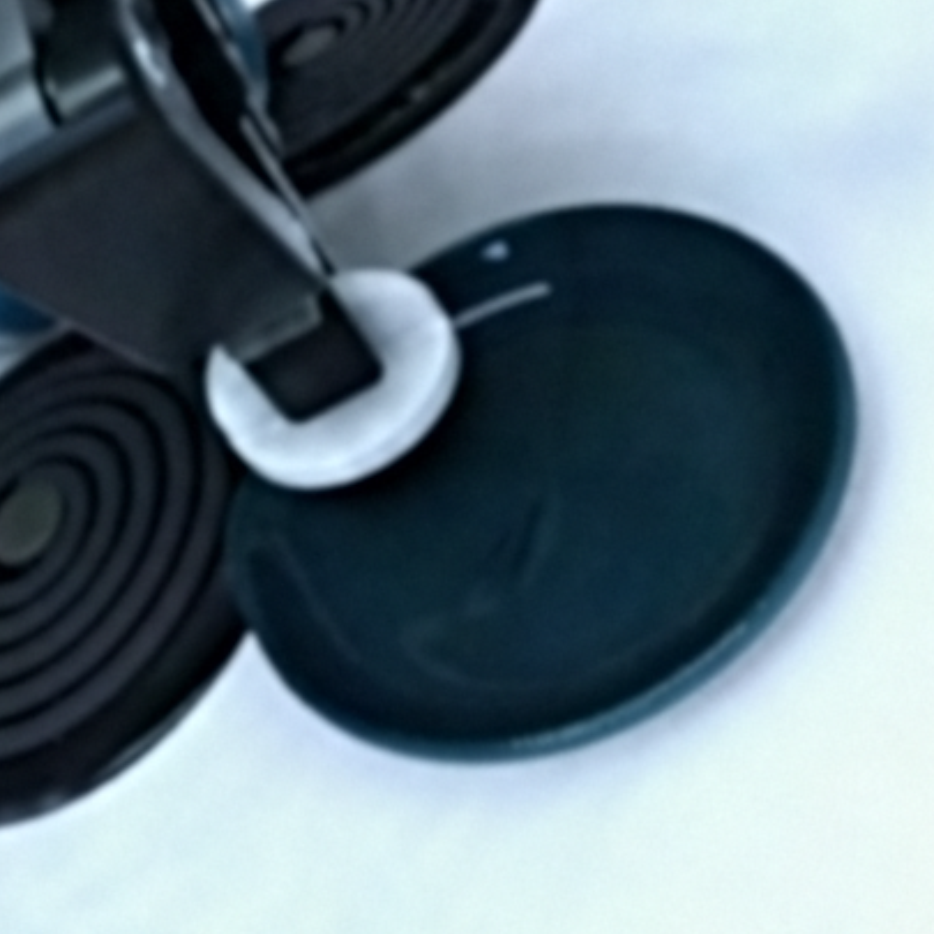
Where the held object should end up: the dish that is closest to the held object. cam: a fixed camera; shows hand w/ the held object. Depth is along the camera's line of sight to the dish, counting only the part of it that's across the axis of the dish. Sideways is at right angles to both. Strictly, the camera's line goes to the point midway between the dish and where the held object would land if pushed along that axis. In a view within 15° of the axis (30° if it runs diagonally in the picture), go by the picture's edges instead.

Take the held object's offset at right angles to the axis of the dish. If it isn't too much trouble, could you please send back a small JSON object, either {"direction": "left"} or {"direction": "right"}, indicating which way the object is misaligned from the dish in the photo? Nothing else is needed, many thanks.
{"direction": "left"}
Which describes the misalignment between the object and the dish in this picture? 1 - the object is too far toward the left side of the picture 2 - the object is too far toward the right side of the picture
1
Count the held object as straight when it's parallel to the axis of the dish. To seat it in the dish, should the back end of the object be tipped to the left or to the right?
left
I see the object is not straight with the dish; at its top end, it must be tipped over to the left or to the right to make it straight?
It must be tipped to the left.
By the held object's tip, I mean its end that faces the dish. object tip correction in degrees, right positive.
3
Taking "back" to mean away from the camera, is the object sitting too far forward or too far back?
too far back
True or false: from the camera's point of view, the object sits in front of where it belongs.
False
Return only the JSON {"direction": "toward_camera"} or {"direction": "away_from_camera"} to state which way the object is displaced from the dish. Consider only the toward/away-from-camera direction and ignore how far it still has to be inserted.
{"direction": "away_from_camera"}
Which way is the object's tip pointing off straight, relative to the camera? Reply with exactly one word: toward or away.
away
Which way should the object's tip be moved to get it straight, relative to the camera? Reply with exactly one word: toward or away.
toward
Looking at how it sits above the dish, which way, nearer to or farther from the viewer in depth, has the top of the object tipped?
Toward the viewer
